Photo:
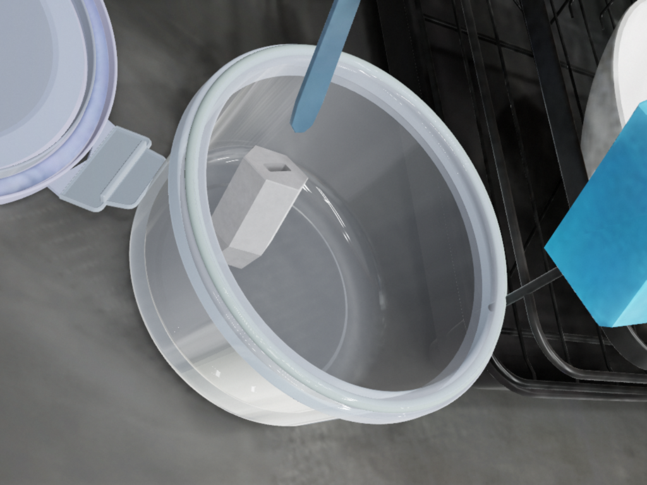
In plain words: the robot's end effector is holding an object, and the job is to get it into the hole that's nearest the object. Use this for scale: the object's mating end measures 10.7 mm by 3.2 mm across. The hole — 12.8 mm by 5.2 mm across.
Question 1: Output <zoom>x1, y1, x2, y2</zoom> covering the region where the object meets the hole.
<zoom>220, 0, 410, 190</zoom>
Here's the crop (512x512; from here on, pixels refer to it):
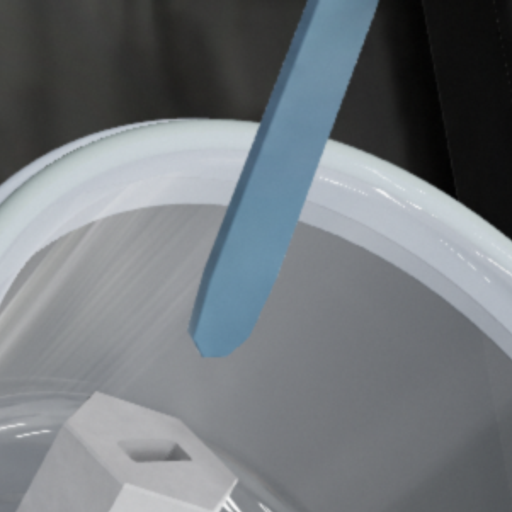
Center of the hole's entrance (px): (153, 450)
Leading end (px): (210, 353)
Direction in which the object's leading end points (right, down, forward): [-0.30, 0.76, 0.57]
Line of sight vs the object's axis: 60.8°
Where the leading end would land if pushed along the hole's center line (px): (155, 451)
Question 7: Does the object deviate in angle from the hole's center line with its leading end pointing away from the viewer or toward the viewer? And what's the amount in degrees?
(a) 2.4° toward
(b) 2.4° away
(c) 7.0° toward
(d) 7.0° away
d
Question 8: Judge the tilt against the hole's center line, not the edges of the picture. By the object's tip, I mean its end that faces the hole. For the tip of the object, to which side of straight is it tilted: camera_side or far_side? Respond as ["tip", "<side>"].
["tip", "far_side"]
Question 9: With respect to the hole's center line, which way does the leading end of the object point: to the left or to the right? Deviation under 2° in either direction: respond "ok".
Right
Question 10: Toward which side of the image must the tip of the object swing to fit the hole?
Left
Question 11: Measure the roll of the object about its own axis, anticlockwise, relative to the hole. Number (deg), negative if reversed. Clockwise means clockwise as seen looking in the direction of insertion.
-14.0
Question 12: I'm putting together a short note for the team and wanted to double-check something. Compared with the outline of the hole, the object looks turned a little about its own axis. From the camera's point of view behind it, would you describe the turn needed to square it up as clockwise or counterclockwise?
Counterclockwise
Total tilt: 11.2°
